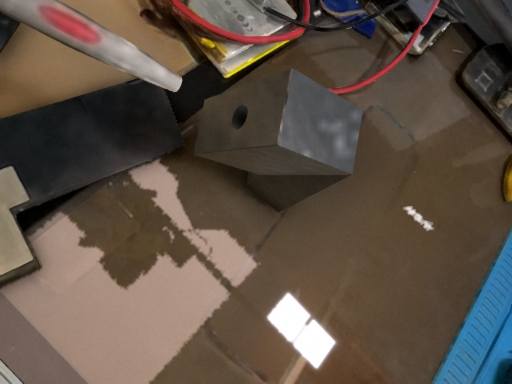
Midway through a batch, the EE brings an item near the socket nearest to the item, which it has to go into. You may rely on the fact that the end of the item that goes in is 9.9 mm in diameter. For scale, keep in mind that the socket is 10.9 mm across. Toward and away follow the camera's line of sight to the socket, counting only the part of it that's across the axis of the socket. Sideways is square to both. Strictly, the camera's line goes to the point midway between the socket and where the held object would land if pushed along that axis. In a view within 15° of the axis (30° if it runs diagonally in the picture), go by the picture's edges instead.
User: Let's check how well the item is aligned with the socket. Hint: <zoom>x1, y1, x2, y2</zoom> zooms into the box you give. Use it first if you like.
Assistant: <zoom>70, 0, 260, 190</zoom>
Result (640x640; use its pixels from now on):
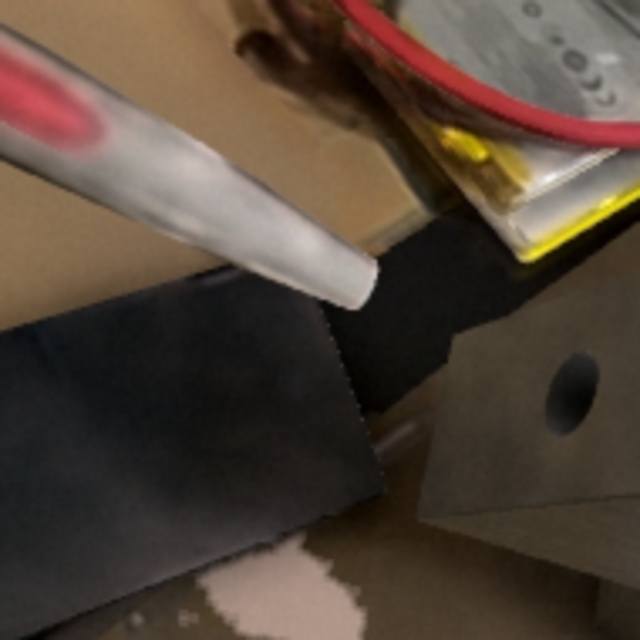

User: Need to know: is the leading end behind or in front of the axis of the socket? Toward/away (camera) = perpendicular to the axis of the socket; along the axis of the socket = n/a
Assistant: behind

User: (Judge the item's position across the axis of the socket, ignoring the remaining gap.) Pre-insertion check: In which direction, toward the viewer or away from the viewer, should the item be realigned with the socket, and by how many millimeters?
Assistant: Toward the viewer, 4 mm

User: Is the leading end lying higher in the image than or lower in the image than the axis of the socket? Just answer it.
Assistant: higher

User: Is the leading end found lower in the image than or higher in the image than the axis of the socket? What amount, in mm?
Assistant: higher, 2 mm

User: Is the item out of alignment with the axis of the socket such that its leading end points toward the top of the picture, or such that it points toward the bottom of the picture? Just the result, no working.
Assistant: down

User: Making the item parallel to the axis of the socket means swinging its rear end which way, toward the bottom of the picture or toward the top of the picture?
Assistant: down

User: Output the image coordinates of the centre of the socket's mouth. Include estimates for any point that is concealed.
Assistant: [571, 394]

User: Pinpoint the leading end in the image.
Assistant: [363, 285]

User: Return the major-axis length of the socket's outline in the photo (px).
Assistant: 90 px

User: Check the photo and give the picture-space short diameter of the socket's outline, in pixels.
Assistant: 46 px

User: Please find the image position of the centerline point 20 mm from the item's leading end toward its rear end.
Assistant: [188, 192]

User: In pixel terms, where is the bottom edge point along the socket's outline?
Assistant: [554, 436]

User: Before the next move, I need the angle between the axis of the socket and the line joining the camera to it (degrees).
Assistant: 59°

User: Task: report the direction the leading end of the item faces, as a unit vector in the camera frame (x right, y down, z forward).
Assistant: [0.74, 0.28, 0.61]

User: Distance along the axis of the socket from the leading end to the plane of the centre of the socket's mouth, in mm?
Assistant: 28 mm

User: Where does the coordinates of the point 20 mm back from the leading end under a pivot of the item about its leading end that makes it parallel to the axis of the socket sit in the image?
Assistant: [183, 207]

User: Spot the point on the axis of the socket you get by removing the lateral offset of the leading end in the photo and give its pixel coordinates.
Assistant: [368, 308]

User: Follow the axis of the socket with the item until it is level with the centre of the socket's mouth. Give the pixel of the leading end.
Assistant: [563, 372]
